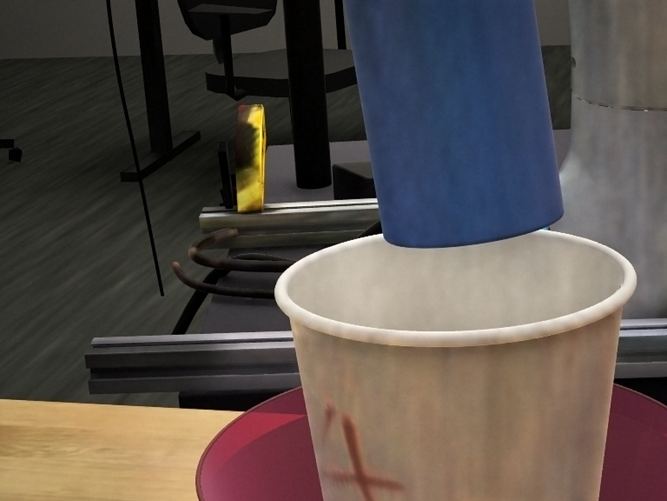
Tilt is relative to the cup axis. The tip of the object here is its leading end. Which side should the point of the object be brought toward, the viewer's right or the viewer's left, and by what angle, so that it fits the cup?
The viewer's left, 6°
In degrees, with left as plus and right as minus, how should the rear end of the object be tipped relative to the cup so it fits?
-6°
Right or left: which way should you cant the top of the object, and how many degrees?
Right, 6 degrees
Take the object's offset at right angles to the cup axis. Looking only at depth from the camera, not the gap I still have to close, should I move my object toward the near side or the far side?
Toward the far side.
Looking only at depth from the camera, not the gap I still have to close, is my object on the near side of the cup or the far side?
It's on the near side.
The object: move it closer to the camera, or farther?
Farther
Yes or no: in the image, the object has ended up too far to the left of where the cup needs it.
No
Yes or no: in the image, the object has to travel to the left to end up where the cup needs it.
Yes
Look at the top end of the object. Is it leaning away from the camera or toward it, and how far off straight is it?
Away from the camera, 5 degrees
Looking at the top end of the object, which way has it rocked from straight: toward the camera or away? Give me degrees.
Away from the camera, 5°
